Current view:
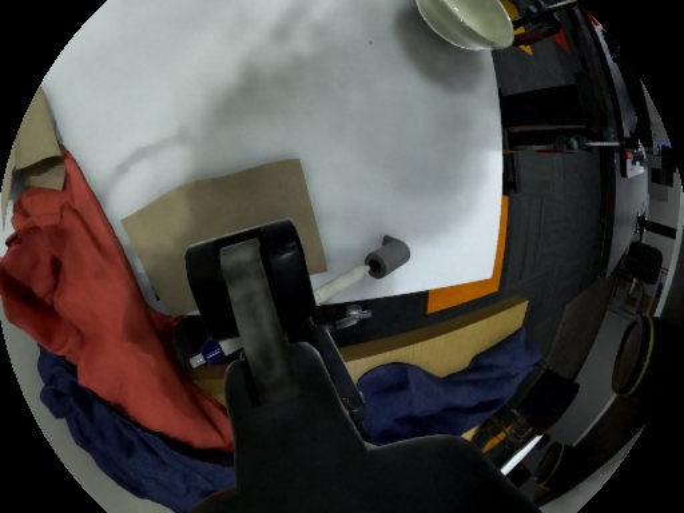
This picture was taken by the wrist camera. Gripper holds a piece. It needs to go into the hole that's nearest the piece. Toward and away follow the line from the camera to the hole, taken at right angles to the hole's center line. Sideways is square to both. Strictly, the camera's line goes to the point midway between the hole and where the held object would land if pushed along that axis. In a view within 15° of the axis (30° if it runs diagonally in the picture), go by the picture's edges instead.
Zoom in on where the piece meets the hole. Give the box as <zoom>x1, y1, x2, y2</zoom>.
<zoom>290, 190, 430, 330</zoom>
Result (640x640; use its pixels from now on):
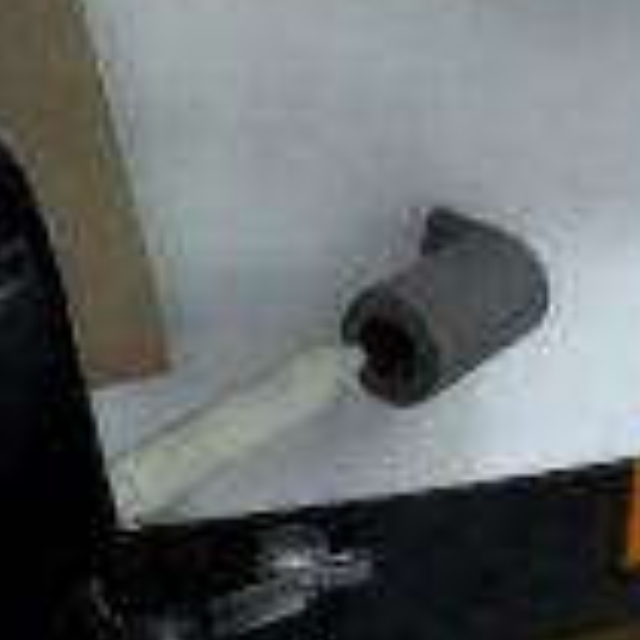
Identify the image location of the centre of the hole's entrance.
(388, 349)
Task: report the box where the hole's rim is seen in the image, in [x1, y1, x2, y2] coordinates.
[361, 316, 416, 381]
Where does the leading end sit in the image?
(360, 353)
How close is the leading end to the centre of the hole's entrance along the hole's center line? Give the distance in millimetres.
4.3 mm
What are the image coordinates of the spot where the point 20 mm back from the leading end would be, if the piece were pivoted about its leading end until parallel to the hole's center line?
(281, 398)
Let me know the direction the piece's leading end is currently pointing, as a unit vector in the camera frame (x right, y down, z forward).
[0.74, -0.36, 0.57]
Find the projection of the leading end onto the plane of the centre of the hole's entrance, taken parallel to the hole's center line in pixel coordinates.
(376, 345)
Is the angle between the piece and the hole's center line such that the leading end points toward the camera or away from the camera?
toward
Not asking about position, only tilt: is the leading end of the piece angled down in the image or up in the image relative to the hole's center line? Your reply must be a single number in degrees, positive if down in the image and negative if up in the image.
-1
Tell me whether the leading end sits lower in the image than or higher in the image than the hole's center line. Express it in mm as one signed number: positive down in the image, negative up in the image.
-1.7
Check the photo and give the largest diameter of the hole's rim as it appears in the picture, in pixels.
70 px
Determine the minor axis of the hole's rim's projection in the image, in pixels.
48 px
